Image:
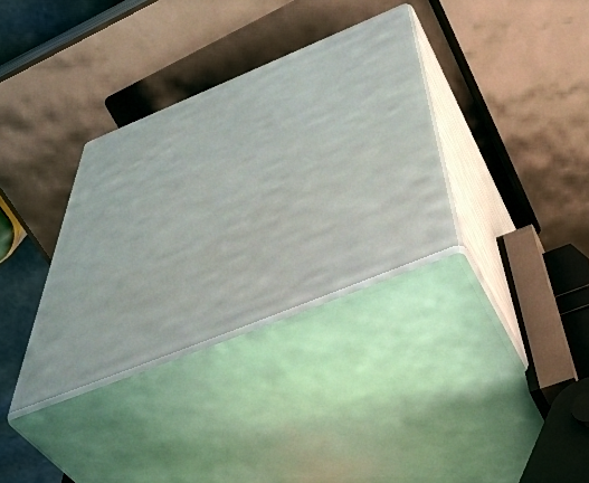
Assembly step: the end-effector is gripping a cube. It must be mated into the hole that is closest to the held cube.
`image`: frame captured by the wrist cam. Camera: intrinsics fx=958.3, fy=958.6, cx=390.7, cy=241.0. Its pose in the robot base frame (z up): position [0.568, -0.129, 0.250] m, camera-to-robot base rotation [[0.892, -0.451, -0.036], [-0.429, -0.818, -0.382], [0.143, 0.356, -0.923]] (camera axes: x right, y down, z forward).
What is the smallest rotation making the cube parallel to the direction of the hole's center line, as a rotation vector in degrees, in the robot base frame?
[-15, 12, 0]

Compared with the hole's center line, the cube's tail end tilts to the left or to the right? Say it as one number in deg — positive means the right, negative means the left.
-8

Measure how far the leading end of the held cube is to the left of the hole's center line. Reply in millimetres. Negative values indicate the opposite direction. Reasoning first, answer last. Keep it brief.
Leading end at (321, 207), hole at (335, 172)
Gap along the axis ≈ 20.0 mm
Pushed straight in, it lands at (315, 179)
Its miss has a component of 21.0 px to the left
Scale that way ≈ 4.32 px/mm
Offset = 21.0 / 4.32 = 4.9 mm
Final answer: +4.9

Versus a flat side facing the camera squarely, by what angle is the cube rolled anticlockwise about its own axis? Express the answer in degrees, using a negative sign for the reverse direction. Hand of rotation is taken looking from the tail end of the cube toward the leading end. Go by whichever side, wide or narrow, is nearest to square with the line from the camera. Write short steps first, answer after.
Across its leading end, its midline runs from (176, 265) to (477, 145)
Square to the camera, that would run from (151, 210) to (487, 204)
So it's rolled about 25° anticlockwise
Final answer: +25

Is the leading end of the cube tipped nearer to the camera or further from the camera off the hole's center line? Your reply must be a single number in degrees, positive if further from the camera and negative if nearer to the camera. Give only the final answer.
-17

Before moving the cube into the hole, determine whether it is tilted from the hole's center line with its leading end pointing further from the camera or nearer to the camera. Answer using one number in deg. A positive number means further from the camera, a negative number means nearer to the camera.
-17

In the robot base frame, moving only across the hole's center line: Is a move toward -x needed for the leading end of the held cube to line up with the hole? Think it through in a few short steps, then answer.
Move to the right ≈ 4.8 mm, along [0.98, -0.22, 0.00]
Move further from the camera ≈ -0.5 mm, along [-0.22, -0.98, 0.00]
x: 4.8 × 0.98 + -0.5 × -0.22 = 4.8 mm
Final answer: No

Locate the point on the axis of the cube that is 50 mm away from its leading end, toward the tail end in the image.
(325, 384)

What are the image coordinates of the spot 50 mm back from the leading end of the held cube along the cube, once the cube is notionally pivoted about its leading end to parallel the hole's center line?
(345, 306)
